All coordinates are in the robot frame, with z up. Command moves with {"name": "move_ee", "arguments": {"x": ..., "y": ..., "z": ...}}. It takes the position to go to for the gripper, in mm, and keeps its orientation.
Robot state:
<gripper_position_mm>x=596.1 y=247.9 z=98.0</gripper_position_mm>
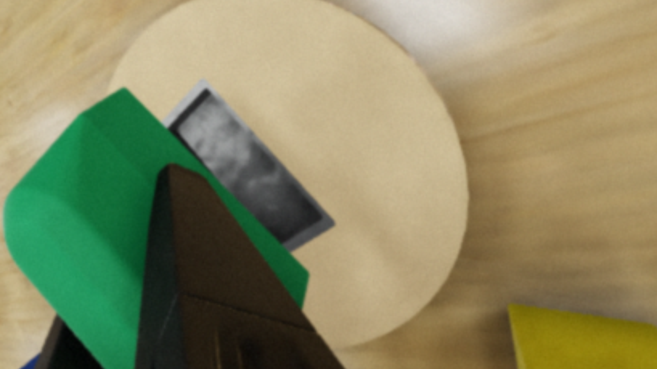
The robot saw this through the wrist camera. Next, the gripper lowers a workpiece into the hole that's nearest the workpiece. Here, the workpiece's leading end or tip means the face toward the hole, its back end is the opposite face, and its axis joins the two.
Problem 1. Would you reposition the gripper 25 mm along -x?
{"name": "move_ee", "arguments": {"x": 571.1, "y": 247.9, "z": 98.0}}
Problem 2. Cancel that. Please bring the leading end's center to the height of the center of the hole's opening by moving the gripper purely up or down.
{"name": "move_ee", "arguments": {"x": 596.1, "y": 247.9, "z": 35.5}}
